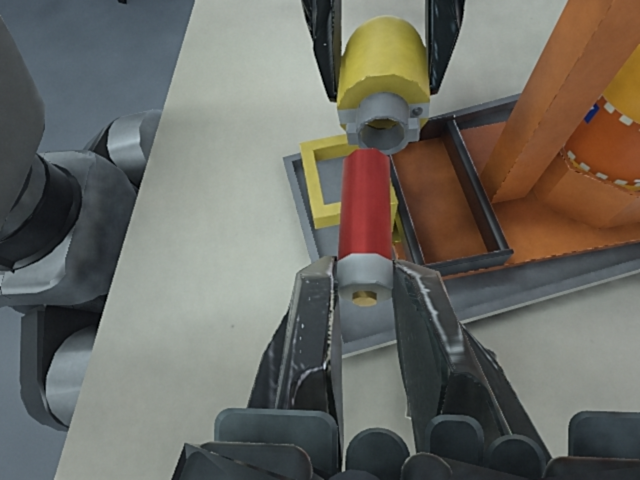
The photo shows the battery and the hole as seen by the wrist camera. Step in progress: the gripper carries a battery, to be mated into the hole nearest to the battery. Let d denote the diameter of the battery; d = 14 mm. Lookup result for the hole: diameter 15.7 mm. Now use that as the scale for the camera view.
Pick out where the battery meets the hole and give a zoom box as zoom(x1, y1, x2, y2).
zoom(190, 10, 530, 350)
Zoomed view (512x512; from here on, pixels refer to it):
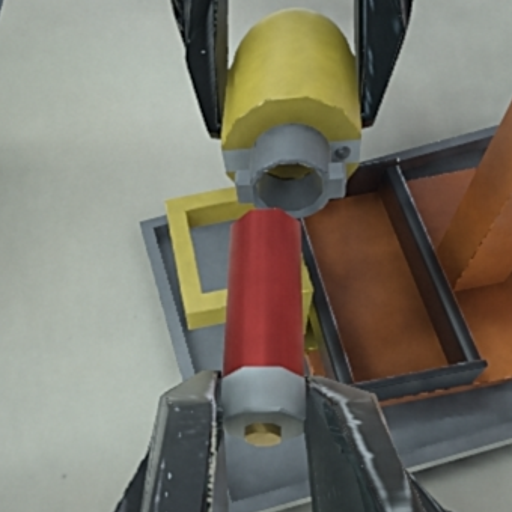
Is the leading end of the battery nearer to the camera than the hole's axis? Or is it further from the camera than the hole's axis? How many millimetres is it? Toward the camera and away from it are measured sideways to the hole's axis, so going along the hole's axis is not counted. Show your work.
Leading end at (265, 230), hole at (289, 191)
Gap along the axis ≈ 21.5 mm
Pushed straight in, it lands at (268, 157)
Its miss has a component of 34.1 px nearer to the camera
Scale that way ≈ 3.27 px/mm
Offset = 34.1 / 3.27 = 10.4 mm
=> 10.4 mm nearer
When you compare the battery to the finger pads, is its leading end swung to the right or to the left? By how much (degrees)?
2° right
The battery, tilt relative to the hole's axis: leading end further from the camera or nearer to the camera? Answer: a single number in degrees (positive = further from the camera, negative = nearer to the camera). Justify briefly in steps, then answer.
If it were straight, the battery would be seen about 48° from end-on
It's seen about 48° from end-on
Its tail end leans 48 - 48 = 0°
=> 0
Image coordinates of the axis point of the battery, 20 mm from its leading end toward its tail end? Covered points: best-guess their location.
(264, 310)
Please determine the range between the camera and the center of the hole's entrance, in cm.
14.2 cm
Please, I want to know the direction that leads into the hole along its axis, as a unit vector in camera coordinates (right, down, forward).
[0.09, -0.87, 0.49]
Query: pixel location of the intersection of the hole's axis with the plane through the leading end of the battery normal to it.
(289, 262)
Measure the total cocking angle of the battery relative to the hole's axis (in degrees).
1
